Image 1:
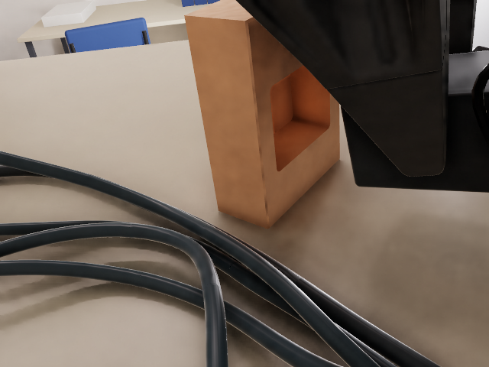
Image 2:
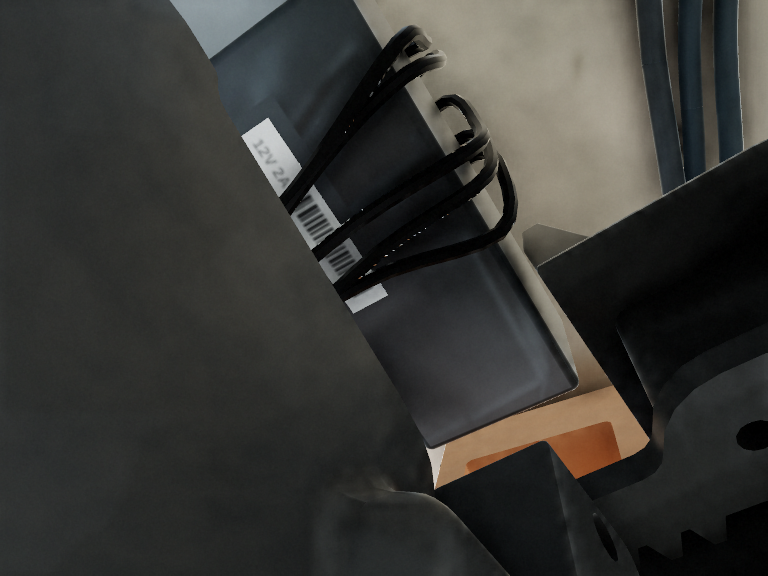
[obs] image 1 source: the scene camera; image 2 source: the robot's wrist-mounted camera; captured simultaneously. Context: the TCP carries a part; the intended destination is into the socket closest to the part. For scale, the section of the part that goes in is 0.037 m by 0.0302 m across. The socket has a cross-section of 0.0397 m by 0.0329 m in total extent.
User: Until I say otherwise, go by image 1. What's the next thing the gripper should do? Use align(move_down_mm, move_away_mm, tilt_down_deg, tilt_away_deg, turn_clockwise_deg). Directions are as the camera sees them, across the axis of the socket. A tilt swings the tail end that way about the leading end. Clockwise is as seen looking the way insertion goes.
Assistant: align(-0.2, 0.2, 12, -1, 0)
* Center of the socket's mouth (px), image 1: [303, 109]
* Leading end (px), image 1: [365, 122]
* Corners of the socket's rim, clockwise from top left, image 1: [269, 87], [329, 48], [330, 126], [277, 173]
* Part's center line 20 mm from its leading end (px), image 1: [426, 120]
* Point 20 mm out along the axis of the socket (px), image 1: [353, 119]
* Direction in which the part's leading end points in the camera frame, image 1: [-0.83, -0.04, 0.56]
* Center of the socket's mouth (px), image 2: [536, 474]
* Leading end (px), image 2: [499, 385]
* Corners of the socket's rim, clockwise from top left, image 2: [466, 461], [610, 419], [630, 492], [453, 536]
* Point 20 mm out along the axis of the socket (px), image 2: [505, 401]
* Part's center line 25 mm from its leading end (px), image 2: [445, 301]
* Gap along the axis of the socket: 24.4 mm
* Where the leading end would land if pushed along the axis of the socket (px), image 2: [537, 474]
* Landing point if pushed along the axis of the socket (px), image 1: [303, 110]
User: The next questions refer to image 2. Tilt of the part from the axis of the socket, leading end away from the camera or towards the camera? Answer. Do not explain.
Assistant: Away
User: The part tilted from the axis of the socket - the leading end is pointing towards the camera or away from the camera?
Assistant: Away
